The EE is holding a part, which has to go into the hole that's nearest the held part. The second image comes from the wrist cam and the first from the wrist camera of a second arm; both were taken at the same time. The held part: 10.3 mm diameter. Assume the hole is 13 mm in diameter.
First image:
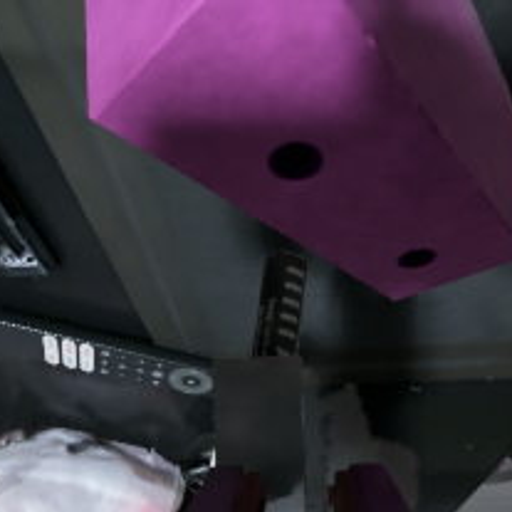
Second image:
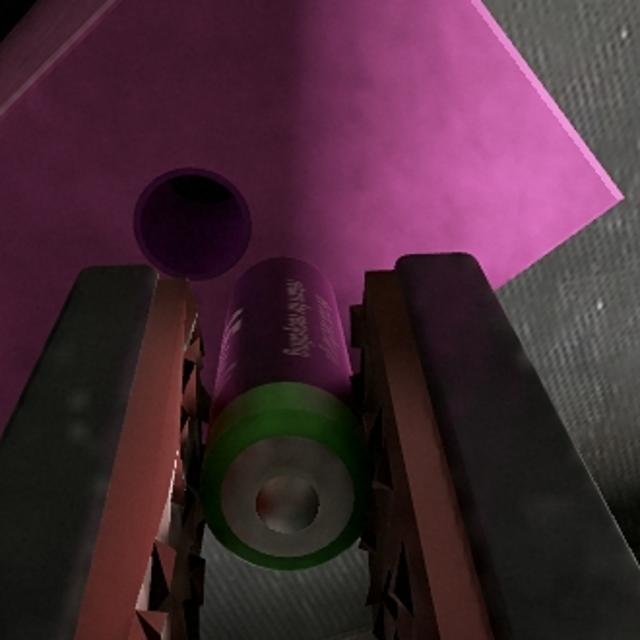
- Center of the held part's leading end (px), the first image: (287, 262)
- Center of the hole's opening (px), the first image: (295, 162)
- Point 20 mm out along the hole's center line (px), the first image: (299, 237)
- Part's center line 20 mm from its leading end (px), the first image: (275, 346)
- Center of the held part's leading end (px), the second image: (282, 307)
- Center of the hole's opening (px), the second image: (192, 225)
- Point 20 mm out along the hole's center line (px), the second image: (177, 291)
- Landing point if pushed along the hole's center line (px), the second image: (283, 197)
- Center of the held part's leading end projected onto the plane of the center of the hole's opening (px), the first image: (280, 128)
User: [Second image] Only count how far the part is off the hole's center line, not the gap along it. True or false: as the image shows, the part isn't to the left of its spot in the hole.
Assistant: True
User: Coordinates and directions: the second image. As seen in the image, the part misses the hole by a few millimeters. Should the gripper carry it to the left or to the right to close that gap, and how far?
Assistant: To the left, 11 mm
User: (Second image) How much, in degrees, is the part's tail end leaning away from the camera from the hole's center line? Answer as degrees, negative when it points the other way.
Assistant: -10
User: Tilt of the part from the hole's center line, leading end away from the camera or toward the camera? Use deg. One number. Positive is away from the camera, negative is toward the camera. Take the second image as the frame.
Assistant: 10
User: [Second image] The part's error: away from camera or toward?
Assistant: Toward the camera.
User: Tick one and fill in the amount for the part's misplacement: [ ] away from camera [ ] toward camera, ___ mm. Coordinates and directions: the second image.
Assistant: Toward camera, 5 mm
